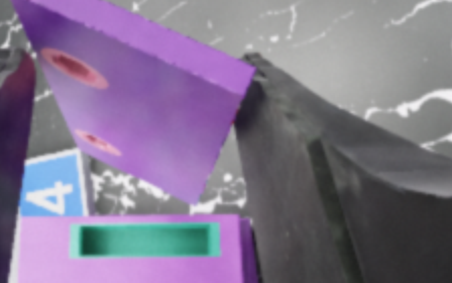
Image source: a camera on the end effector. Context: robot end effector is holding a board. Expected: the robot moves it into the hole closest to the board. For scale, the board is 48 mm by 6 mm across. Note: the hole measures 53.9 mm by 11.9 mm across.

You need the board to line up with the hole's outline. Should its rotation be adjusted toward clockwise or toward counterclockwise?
It should be adjusted toward counterclockwise.

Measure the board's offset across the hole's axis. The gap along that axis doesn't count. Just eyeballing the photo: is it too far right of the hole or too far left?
It's too far left.

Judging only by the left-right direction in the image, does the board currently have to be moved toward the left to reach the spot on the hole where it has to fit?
No

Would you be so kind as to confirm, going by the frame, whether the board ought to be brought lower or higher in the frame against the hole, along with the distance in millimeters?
Lower, 21 mm
